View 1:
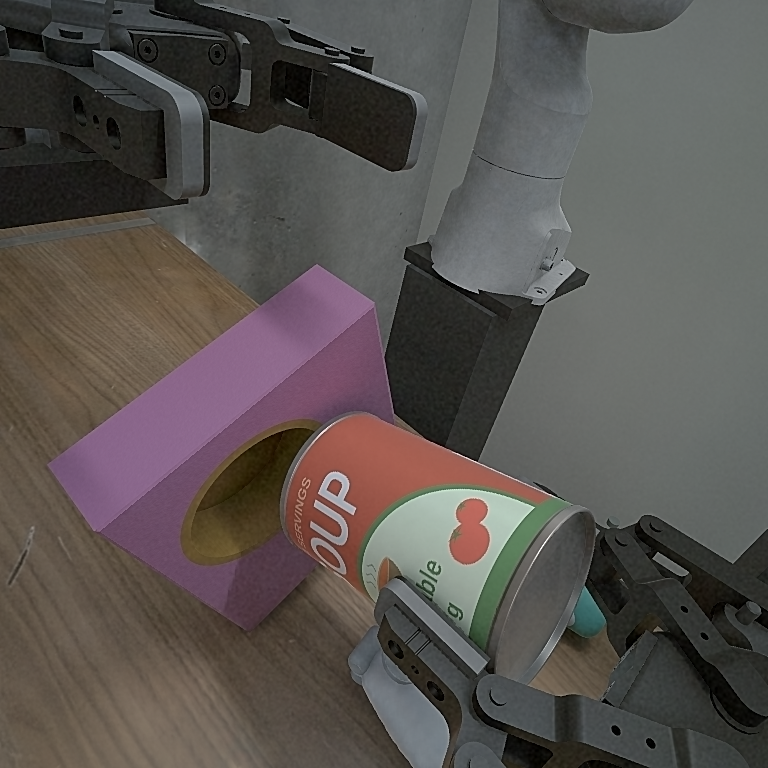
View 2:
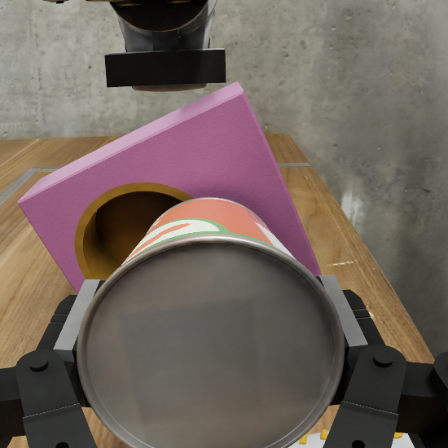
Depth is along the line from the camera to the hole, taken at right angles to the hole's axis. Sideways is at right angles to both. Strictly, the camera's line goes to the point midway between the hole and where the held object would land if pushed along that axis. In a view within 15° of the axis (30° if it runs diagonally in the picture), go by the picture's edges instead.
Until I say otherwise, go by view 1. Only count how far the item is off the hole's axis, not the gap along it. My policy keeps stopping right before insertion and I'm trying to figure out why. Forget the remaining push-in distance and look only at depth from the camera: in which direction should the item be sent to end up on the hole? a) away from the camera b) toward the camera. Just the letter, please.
b
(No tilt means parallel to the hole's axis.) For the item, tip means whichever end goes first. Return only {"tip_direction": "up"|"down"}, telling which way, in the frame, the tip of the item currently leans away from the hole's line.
{"tip_direction": "down"}
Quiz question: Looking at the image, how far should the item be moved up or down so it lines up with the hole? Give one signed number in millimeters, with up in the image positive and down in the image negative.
-25.8 mm
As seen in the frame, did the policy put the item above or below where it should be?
Above
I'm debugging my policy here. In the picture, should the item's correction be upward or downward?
Downward
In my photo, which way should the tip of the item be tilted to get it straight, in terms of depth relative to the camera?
Toward the camera
